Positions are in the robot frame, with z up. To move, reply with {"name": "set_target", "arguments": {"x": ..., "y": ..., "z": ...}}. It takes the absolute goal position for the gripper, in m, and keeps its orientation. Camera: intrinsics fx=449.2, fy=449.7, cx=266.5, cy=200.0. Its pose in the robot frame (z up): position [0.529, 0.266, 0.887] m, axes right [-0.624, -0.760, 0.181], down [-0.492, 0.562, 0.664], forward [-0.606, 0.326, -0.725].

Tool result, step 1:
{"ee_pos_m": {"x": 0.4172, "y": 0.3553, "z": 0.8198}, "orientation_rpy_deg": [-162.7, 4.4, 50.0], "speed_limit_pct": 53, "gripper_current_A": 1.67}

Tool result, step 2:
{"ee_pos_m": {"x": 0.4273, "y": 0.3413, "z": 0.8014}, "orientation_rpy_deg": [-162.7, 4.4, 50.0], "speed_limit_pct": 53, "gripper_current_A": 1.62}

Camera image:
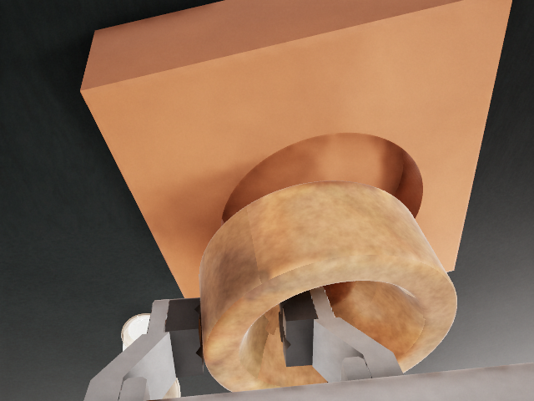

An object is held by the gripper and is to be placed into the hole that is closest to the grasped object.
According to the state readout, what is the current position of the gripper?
{"x": 0.4273, "y": 0.3413, "z": 0.8014}
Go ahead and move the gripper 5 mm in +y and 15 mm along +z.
{"name": "set_target", "arguments": {"x": 0.4273, "y": 0.3463, "z": 0.8164}}
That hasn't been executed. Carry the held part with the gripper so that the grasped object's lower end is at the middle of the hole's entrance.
{"name": "set_target", "arguments": {"x": 0.4223, "y": 0.3320, "z": 0.7821}}
